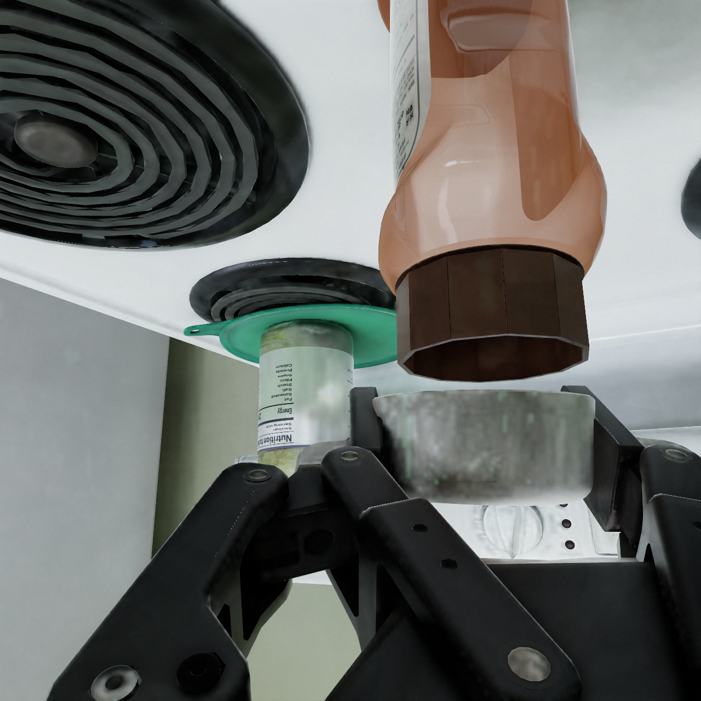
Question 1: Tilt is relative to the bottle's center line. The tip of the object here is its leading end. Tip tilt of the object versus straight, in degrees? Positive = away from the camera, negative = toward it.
-6°
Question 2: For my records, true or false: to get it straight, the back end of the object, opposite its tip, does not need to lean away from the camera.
True
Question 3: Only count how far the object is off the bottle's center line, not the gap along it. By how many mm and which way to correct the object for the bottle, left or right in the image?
4 mm right
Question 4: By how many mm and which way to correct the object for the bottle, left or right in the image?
4 mm right
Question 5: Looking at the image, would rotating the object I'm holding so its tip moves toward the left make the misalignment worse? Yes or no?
No
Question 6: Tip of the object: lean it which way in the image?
Left
